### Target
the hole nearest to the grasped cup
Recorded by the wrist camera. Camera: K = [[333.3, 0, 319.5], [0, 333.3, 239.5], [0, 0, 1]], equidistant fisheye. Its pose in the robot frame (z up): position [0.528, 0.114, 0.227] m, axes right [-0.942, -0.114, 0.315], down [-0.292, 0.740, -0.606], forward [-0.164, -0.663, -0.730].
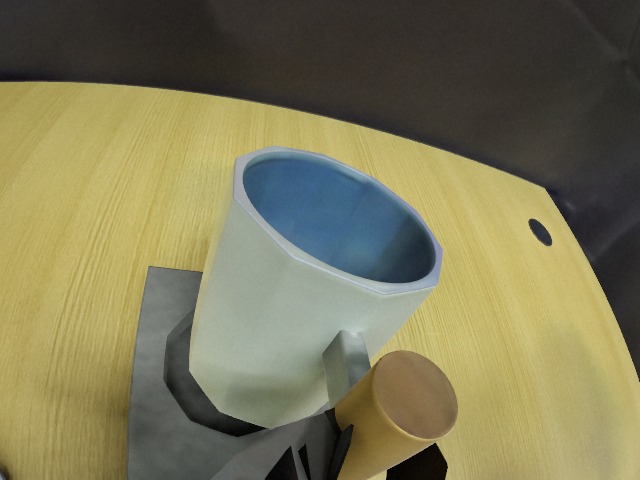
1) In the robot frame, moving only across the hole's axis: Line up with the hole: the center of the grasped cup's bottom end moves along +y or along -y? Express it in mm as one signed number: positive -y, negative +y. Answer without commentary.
-1.7
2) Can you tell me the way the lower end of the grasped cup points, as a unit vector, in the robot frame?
[0.07, 0.24, -0.97]
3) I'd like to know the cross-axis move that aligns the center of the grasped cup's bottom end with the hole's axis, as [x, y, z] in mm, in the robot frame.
[12.6, 1.7, 0.0]
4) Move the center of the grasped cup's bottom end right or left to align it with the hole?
Left
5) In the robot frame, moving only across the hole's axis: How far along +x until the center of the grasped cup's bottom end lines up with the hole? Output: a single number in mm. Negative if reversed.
12.6
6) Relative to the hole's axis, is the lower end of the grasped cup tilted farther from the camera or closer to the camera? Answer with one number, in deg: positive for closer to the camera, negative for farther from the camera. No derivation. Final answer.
14.6
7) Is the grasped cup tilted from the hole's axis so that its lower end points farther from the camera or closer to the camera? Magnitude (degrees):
14.6° closer
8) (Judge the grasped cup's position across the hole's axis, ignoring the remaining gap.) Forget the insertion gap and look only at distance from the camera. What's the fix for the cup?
Move it toward the camera.
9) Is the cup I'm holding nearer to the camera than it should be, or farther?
It's farther than it should be.
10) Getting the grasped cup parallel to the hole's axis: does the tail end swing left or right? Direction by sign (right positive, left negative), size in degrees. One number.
-1.4
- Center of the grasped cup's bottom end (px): [261, 359]
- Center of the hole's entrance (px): [235, 363]
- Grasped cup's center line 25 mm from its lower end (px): [275, 333]
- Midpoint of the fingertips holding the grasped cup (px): [371, 404]
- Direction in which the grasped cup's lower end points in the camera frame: [-0.40, 0.75, 0.53]
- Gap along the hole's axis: 14.5 mm
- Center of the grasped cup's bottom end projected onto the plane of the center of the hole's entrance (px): [257, 366]
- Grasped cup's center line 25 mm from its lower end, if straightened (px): [269, 343]
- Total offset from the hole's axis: 12.7 mm
